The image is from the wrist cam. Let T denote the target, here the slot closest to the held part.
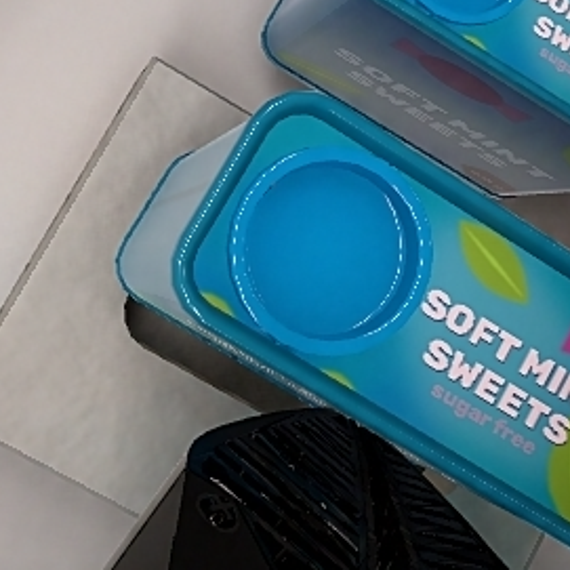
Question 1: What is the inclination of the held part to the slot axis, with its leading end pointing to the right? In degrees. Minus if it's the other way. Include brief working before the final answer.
Leading end at (309, 308)
50 mm back along its center line: (375, 320)
If it were straight, that would be at (373, 327)
The difference has a component of 1.7 px to the right
At about 5.46 px/mm, that's 1.7 / 5.46 = 0.3 mm
Its back end leans asin(0.3 / 50) = 0° that way
Final answer: 0

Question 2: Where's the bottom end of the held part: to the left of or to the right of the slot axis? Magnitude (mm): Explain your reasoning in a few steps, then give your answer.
Leading end at (309, 308), slot at (323, 345)
Gap along the axis ≈ 12.6 mm
Pushed straight in, it lands at (296, 304)
Its miss has a component of 26.0 px to the left
Scale that way ≈ 4.28 px/mm
Offset = 26.0 / 4.28 = 6.1 mm
Final answer: left, 6.1 mm

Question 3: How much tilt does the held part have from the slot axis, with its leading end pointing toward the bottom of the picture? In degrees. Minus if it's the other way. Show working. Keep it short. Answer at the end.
Leading end at (309, 308)
50 mm back along its center line: (375, 320)
If it were straight, that would be at (373, 327)
The difference has a component of 7.0 px toward the top of the picture
At about 5.7 px/mm, that's 7.0 / 5.7 = 1.2 mm
Its back end leans asin(1.2 / 50) = 1° that way, so its leading end points toward the bottom of the picture
Final answer: 1

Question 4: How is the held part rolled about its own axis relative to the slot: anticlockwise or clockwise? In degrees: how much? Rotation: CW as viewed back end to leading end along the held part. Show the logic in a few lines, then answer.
Across its leading end, its midline runs from (268, 379) to (349, 238)
Matched to the slot, that would run from (270, 380) to (347, 237)
So it's rolled about 2° clockwise
Final answer: clockwise, 2°

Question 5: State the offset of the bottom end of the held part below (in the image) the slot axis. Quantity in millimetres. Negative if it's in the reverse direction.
-9.4

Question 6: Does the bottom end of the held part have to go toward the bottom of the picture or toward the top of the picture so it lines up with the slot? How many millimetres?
down, 9.4 mm
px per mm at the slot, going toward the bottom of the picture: 4.4
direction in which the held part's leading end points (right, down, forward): [-0.21, 0.09, 0.97]
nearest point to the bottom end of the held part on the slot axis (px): (336, 350)
